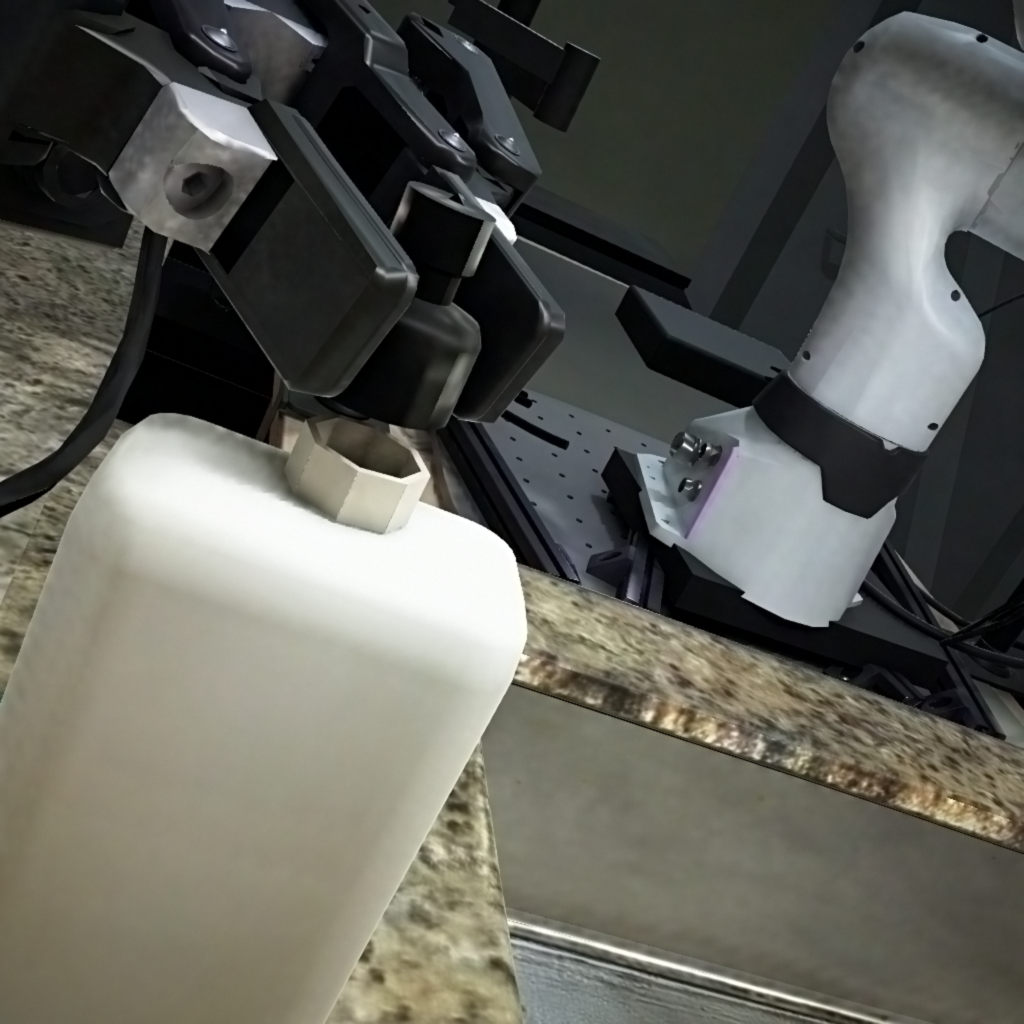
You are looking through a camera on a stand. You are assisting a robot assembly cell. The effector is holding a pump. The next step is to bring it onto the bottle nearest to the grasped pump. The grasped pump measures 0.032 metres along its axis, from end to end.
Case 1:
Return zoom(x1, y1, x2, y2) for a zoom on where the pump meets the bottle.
zoom(210, 60, 670, 520)
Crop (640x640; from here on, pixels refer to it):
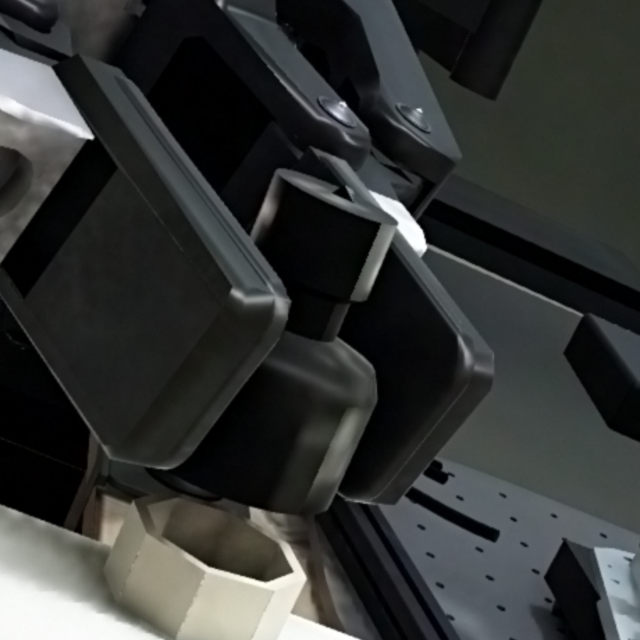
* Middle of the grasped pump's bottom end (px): (226, 466)
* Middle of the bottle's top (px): (220, 539)
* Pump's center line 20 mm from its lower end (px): (299, 292)
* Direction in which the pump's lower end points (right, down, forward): [-0.41, 0.85, 0.35]
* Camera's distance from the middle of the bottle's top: 18.7 cm
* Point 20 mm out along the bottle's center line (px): (297, 371)

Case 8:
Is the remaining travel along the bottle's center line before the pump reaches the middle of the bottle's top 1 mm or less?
No
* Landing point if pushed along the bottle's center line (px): (199, 524)

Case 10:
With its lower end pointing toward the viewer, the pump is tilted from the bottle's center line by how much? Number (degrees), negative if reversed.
+0.9

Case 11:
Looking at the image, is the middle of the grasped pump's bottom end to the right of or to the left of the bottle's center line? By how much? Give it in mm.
3 mm left

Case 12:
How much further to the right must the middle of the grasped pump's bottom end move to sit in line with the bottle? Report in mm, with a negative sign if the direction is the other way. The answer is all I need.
+3

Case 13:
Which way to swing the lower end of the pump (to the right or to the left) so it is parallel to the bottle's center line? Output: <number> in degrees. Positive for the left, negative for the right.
+1.4

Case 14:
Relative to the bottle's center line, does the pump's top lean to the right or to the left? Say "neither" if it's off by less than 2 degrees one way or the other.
neither
